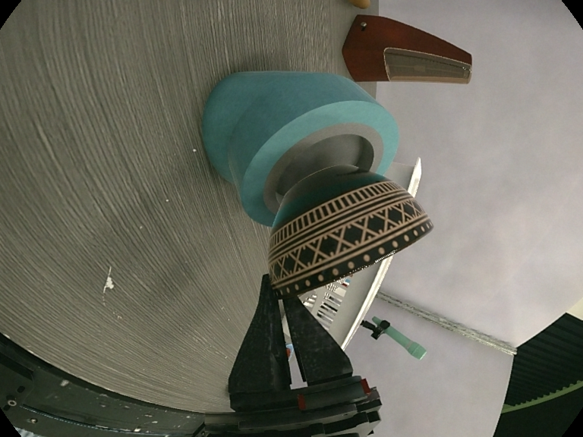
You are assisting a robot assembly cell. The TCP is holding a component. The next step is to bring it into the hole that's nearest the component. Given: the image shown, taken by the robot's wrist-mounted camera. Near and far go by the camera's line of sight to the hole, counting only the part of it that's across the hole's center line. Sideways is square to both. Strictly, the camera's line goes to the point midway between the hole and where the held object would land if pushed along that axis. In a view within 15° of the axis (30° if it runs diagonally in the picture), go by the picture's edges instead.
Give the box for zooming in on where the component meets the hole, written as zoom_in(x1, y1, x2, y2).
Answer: zoom_in(190, 60, 440, 310)
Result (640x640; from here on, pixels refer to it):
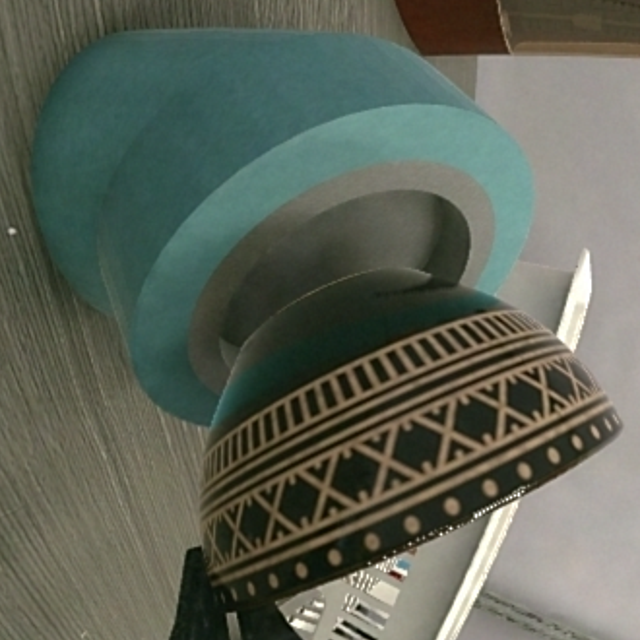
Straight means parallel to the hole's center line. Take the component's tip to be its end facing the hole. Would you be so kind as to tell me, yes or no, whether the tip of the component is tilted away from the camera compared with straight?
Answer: No
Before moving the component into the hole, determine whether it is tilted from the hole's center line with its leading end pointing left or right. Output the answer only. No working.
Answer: right
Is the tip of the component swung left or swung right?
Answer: It's swung right.
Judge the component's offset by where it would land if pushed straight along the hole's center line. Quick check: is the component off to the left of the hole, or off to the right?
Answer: It's off to the left.
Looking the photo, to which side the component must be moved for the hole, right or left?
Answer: Right
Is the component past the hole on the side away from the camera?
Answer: No
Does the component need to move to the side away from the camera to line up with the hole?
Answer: Yes
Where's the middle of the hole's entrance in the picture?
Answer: (352, 301)
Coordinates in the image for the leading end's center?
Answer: (330, 318)
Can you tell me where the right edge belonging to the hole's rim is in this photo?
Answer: (470, 230)
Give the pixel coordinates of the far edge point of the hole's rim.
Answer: (383, 356)
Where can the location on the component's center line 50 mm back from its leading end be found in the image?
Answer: (408, 487)
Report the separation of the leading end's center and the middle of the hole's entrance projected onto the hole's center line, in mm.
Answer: 8.2 mm
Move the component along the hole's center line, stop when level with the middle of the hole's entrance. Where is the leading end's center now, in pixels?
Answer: (317, 297)
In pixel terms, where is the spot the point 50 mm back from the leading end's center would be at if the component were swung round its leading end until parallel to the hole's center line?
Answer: (419, 474)
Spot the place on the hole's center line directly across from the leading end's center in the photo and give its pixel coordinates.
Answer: (365, 321)
